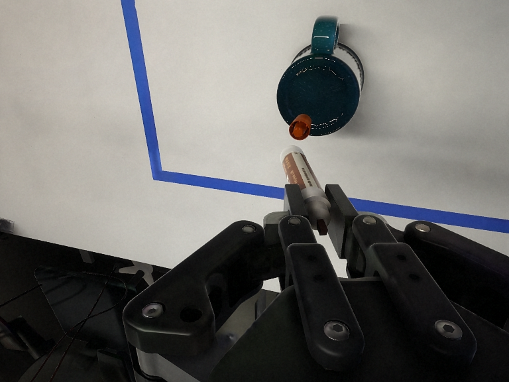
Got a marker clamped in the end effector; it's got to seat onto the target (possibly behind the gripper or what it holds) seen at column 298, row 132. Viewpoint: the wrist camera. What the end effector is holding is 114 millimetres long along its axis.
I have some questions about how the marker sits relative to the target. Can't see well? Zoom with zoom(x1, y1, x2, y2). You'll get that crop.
zoom(230, 80, 330, 180)
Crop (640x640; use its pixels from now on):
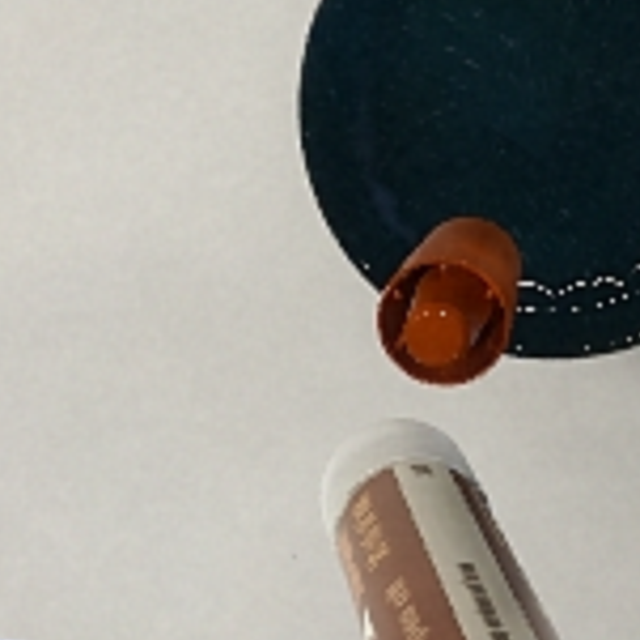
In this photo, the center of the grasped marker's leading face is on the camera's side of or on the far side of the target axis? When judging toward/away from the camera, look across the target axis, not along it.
far side
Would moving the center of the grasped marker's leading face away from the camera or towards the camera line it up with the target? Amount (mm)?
towards, 4.2 mm
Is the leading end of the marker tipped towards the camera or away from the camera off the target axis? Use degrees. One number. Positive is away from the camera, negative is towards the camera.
13.7
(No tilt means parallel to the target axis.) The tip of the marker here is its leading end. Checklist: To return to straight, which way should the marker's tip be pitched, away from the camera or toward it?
The tip should be pitched 13.7° toward the camera.
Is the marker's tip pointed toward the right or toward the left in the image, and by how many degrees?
Toward the left, 13.1°
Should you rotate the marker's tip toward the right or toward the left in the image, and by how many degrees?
Toward the right, 13.1°
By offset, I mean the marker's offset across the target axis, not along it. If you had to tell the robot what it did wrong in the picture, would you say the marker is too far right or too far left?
I'd say it's too far right.
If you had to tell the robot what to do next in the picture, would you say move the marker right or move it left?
I'd say move it left.
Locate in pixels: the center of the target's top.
(435, 338)
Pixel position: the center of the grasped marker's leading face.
(395, 491)
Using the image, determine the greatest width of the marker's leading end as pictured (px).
153 px
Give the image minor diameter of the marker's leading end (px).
144 px
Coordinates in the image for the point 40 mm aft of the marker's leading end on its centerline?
(444, 609)
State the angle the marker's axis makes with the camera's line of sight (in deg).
18.5 degrees
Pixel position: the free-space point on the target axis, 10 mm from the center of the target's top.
(423, 366)
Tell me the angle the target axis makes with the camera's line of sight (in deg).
22.4 degrees
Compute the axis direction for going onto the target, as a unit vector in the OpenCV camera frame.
[0.28, -0.50, 0.82]
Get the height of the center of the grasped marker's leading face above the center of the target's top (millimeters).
37.3 mm
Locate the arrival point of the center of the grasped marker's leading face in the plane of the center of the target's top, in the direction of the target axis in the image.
(446, 375)
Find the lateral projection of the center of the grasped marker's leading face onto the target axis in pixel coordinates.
(383, 451)
